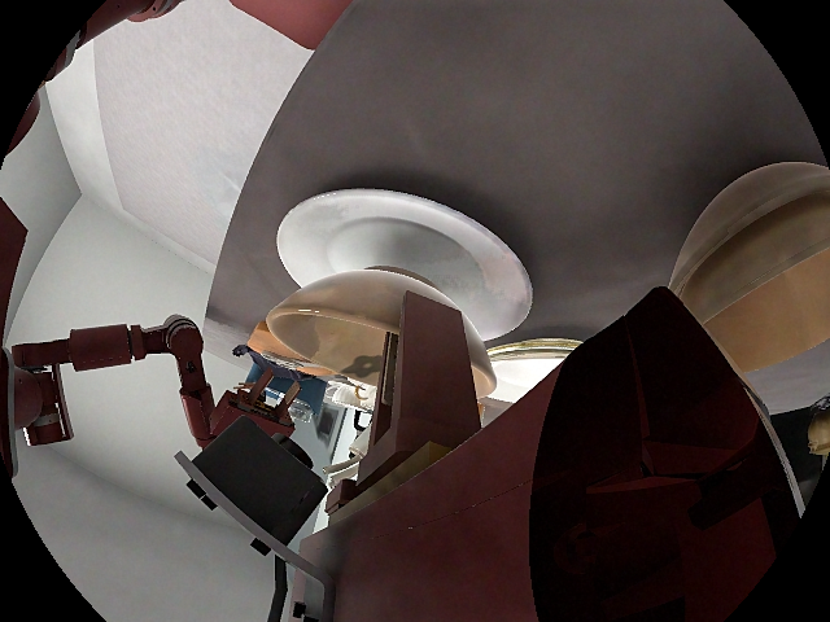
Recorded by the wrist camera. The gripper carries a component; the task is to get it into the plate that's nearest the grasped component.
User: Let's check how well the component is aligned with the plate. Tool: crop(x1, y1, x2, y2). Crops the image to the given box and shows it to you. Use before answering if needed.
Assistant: crop(130, 40, 600, 510)
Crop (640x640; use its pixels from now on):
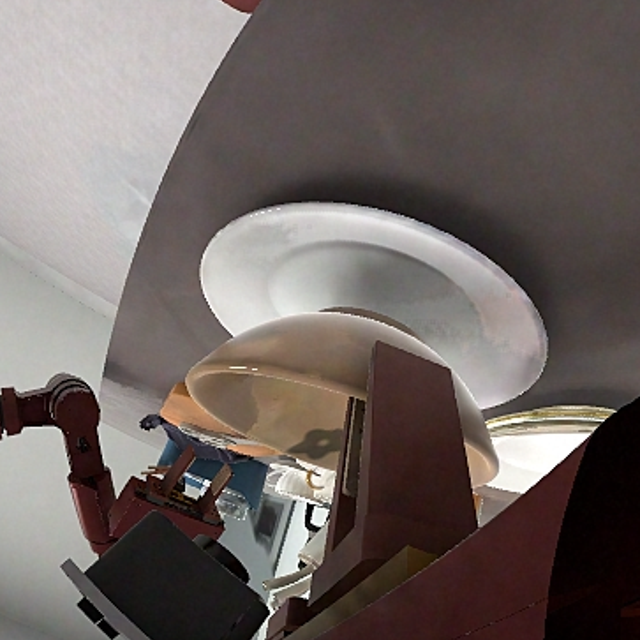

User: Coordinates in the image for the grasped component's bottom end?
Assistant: (366, 344)

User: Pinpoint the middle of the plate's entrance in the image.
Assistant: (363, 342)

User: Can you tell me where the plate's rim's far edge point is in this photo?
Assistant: (347, 397)

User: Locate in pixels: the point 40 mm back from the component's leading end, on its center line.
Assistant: (341, 426)

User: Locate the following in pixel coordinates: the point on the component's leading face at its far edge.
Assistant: (358, 369)

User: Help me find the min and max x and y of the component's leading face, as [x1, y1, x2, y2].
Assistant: [306, 306, 429, 375]

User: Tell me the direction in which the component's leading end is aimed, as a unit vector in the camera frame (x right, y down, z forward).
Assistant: [0.24, -0.87, 0.42]

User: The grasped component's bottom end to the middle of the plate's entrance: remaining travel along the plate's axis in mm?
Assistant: 8.5 mm

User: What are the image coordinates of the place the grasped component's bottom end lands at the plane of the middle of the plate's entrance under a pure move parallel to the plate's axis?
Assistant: (371, 329)

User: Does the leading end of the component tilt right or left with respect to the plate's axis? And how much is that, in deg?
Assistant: 0°

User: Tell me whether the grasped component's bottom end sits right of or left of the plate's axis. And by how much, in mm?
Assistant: right, 1.6 mm

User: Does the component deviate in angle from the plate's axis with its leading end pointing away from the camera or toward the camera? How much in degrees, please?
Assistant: 0°

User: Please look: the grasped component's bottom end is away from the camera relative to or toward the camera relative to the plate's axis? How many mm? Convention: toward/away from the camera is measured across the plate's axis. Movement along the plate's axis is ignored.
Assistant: toward, 14.9 mm

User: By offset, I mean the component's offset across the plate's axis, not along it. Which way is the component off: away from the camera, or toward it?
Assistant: toward

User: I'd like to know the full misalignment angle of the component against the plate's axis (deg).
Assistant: 0°
